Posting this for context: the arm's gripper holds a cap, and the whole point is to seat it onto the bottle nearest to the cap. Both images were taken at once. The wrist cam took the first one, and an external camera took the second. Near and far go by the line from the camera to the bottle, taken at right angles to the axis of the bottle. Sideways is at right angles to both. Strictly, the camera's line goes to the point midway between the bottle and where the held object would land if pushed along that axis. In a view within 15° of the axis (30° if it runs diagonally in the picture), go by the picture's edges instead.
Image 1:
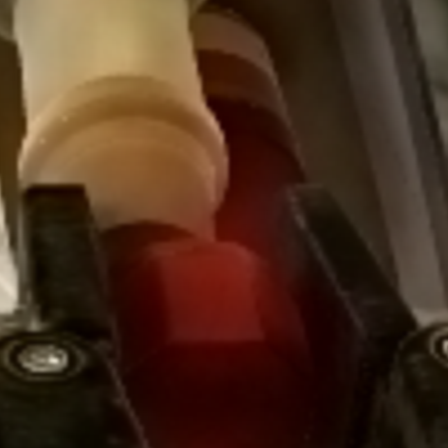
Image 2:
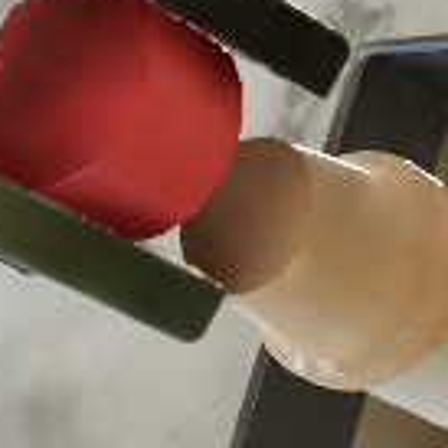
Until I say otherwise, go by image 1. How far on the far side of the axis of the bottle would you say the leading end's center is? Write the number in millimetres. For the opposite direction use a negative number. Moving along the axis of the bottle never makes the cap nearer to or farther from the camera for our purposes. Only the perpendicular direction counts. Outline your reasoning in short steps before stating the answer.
Image 1: leading end at (183, 322), bottle at (139, 279)
Image 2: leading end at (152, 133), bottle at (244, 215)
Let g be the gap along the axis, d the offset away from image 1's camera, and s the offset to the right in image 1
s ≈ 4.1 mm
In image 1 it looks 5.3 mm out along the axis: 0.68 g + 0.73 d - 0.01 s = 5.3
In image 2 it looks 12.2 mm out along the axis: 0.68 g - 0.72 d + 0.13 s = 12.2
Solving: g = 12.5 mm, d = -4.4 mm
=> -4.4
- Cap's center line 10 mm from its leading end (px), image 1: (196, 389)
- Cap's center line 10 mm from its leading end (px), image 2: (87, 100)
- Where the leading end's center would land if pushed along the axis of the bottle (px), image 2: (227, 172)
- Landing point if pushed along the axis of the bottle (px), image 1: (170, 245)
